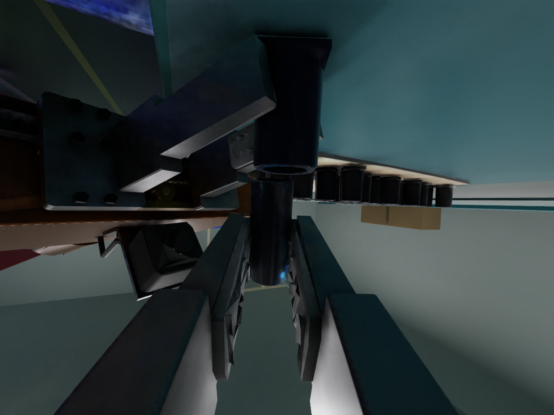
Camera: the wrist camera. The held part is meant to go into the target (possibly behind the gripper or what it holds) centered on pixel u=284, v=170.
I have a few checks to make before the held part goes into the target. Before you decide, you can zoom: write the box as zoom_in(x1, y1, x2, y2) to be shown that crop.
zoom_in(150, 110, 350, 310)
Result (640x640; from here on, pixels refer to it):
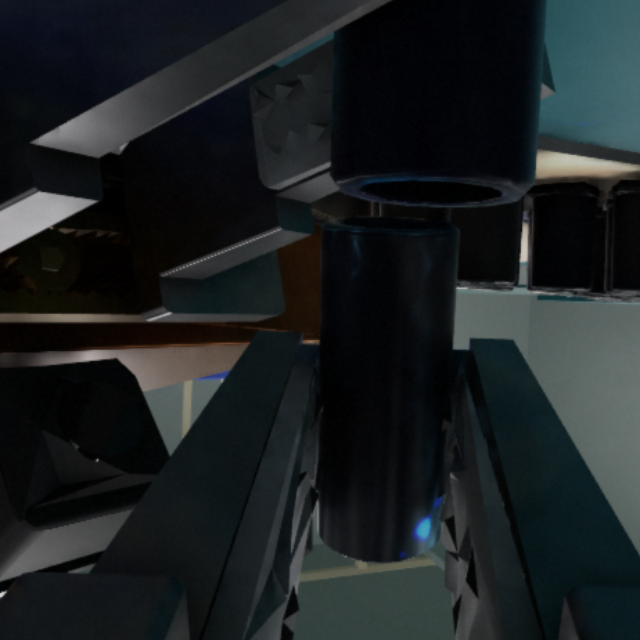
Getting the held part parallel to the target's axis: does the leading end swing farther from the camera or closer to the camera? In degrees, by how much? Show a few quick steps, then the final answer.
If it were straight, the held part would be seen about 84° from end-on
It's seen about 96° from end-on
Its back end leans 96 - 84 = 12° farther from the camera, so its leading end points closer to the camera
=> 12° farther
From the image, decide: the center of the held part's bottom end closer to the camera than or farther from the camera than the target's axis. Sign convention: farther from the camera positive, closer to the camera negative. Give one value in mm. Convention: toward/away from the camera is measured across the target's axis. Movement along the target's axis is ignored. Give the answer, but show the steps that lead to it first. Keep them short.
Leading end at (391, 222), target at (430, 193)
Gap along the axis ≈ 3.3 mm
Pushed straight in, it lands at (392, 186)
Its miss has a component of 5.5 px closer to the camera
Scale that way ≈ 1.73 px/mm
Offset = 5.5 / 1.73 = 3.2 mm
=> -3.2
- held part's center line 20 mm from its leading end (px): (383, 428)
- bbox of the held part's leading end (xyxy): [321, 215, 460, 231]
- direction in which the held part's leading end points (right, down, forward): [0.04, -0.97, -0.23]
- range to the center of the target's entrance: 6.6 cm
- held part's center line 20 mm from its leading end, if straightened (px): (381, 442)
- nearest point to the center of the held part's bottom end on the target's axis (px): (429, 228)
